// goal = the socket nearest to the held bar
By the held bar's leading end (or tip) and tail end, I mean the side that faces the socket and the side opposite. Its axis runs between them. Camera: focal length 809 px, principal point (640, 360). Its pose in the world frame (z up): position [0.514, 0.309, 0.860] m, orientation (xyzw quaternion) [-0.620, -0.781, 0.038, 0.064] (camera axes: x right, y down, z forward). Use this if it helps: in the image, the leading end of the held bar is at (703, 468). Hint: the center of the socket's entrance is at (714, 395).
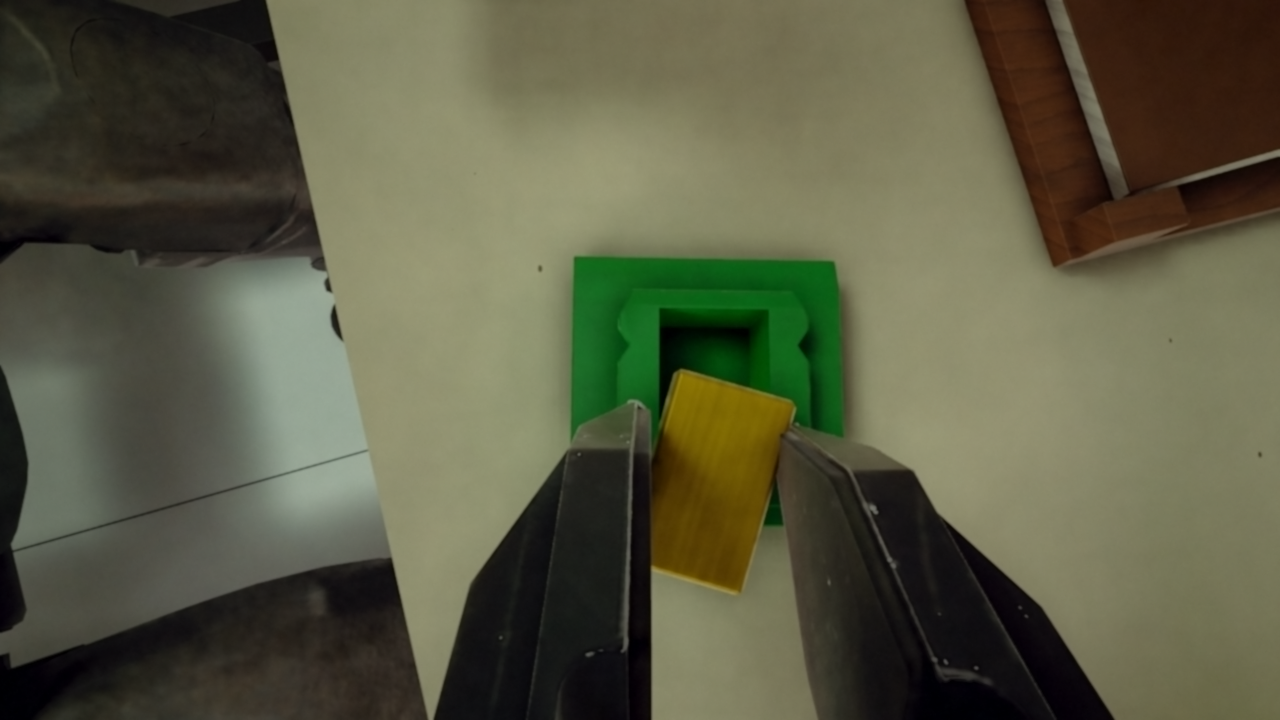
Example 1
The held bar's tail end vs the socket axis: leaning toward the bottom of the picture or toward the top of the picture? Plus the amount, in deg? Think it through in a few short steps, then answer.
Leading end at (703, 468)
10 mm back along its center line: (707, 478)
If it were straight, that would be at (713, 468)
The difference has a component of 10.0 px toward the bottom of the picture
At about 7.58 px/mm, that's 10.0 / 7.58 = 1.3 mm
Its tail end leans asin(1.3 / 10) = 7° that way, so its leading end points toward the top of the picture
Answer: 7° down

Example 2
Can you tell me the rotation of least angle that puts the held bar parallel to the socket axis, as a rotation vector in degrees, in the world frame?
[-2, -8, 0]

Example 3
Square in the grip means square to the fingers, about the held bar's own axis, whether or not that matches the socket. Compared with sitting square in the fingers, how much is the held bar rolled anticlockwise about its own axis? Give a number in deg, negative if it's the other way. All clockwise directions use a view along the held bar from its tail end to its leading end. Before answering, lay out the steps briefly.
Across its leading end, its midline runs from (650, 453) to (756, 484)
Square in the fingers, that would run from (648, 468) to (758, 469)
So it's rolled about 16° clockwise
Answer: -16

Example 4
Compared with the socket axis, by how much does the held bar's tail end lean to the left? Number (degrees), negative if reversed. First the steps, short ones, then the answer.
Leading end at (703, 468)
10 mm back along its center line: (707, 478)
If it were straight, that would be at (713, 468)
The difference has a component of 5.3 px to the left
At about 7.46 px/mm, that's 5.3 / 7.46 = 0.7 mm
Its tail end leans asin(0.7 / 10) = 4° that way, so its leading end points to the right
Answer: 4

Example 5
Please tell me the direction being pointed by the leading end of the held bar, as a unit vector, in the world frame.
[-0.14, 0.04, -0.99]

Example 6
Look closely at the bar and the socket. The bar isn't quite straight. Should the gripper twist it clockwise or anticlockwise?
anticlockwise

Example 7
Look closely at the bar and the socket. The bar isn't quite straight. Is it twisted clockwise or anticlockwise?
clockwise

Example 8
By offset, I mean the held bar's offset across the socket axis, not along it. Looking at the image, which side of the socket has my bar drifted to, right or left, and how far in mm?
Left, 2.7 mm

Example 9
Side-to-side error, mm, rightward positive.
-2.7 mm

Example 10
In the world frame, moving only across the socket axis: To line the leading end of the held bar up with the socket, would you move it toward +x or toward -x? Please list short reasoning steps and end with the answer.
Move to the right ≈ 2.7 mm, along [-0.22, 0.97, 0.00]
Move toward the bottom of the picture ≈ -11.4 mm, along [0.97, 0.22, 0.00]
x: 2.7 × -0.22 + -11.4 × 0.97 = -11.7 mm
Answer: -x

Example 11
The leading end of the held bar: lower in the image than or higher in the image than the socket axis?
lower

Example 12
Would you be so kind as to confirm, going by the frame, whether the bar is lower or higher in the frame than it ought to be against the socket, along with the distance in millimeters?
Lower, 11.4 mm

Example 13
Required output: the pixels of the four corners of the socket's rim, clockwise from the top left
(658, 307), (769, 308), (772, 485), (658, 485)

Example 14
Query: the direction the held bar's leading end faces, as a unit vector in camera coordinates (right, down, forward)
[0.02, 0.01, 1.00]

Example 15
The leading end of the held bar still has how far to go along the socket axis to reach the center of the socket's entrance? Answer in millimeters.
Unclear from nearly end-on: about 0 to 12 mm. A side view would help.

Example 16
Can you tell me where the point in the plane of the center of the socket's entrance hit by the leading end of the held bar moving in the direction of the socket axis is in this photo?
(698, 469)

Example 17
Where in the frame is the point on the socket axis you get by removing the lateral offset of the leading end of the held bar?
(720, 391)
